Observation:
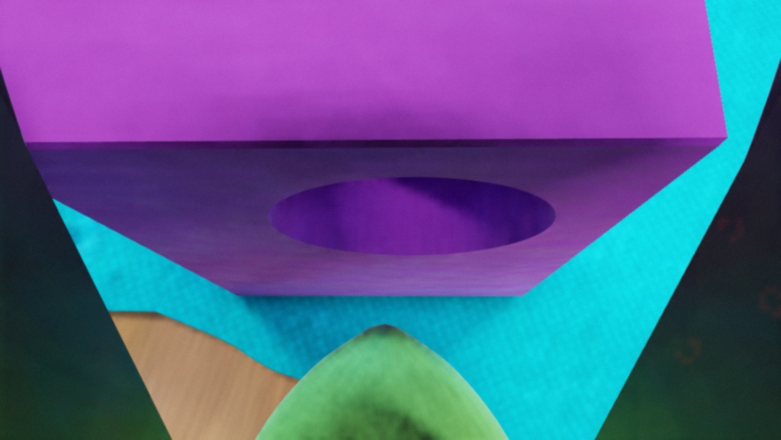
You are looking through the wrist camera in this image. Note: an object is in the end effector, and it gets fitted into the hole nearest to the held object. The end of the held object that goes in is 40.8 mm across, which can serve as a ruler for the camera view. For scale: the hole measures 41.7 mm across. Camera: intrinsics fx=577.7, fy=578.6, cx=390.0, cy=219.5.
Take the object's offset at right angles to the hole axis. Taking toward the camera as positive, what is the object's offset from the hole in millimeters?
4 mm

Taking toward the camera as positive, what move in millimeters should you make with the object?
-4 mm

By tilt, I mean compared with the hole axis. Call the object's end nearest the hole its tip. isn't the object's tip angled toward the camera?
yes

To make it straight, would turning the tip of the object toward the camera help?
No

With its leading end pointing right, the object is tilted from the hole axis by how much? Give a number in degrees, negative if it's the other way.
0

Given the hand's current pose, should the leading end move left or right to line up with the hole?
Right

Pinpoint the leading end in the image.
[384, 323]

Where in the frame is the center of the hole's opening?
[411, 225]

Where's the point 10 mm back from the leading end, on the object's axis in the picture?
[383, 399]

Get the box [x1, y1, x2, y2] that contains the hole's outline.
[268, 177, 555, 255]

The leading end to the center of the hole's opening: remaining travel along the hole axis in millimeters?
15 mm

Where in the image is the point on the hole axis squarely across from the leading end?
[411, 326]

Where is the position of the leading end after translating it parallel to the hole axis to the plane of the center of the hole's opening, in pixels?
[385, 217]

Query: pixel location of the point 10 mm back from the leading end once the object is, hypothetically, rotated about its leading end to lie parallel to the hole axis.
[383, 401]
